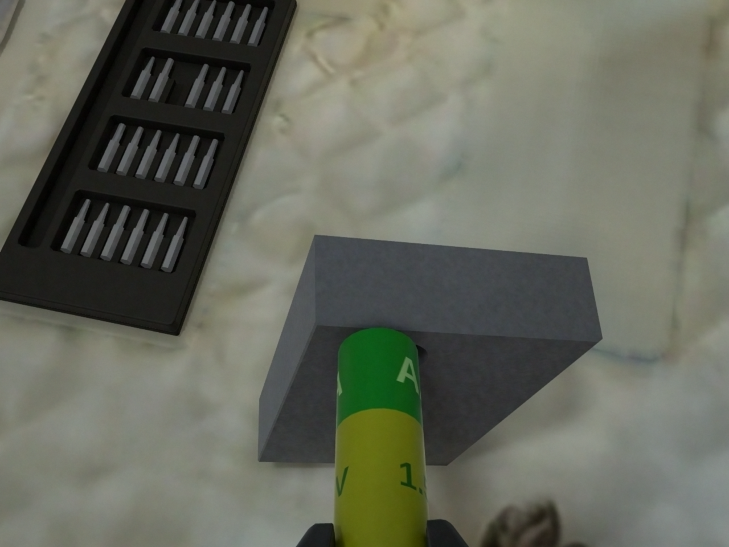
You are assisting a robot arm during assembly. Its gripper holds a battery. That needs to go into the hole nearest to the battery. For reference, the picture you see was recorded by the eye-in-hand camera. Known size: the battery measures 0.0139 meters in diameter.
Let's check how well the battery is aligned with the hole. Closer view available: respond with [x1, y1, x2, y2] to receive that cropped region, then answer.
[190, 177, 560, 547]
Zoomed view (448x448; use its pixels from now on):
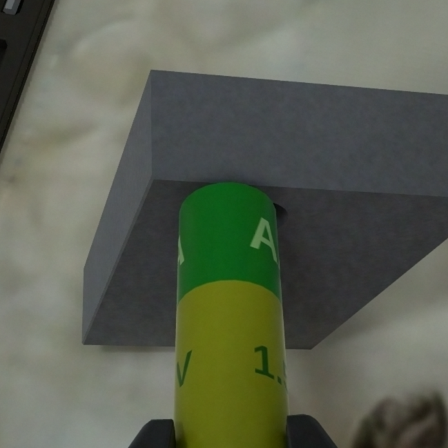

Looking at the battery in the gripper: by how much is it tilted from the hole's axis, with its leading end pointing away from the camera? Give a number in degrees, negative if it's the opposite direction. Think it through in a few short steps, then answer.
If it were straight, the battery would be seen about 68° from end-on
It's seen about 48° from end-on
Its tail end leans 68 - 48 = 20° towards the camera, so its leading end points away from the camera
Answer: 20

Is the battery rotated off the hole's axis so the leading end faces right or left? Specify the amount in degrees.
right, 1°

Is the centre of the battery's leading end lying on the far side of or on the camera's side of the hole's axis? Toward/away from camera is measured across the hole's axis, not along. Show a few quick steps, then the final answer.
Leading end at [227, 208], hole at [235, 219]
Gap along the axis ≈ 3.4 mm
Pushed straight in, it lands at [226, 187]
Its miss has a component of 32.6 px towards the camera
Scale that way ≈ 2.53 px/mm
Offset = 32.6 / 2.53 = 12.9 mm
Answer: camera's side

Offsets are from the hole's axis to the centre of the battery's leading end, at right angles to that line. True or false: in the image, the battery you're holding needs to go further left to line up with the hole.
False

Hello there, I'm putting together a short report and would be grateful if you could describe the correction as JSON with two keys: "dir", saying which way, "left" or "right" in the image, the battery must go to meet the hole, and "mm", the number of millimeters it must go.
{"dir": "right", "mm": 1.1}

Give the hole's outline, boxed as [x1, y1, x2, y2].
[182, 198, 288, 238]

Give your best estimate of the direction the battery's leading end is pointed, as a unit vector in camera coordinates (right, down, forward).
[0.00, -0.68, 0.73]

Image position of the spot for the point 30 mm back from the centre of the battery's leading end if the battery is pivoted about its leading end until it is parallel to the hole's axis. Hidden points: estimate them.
[238, 420]
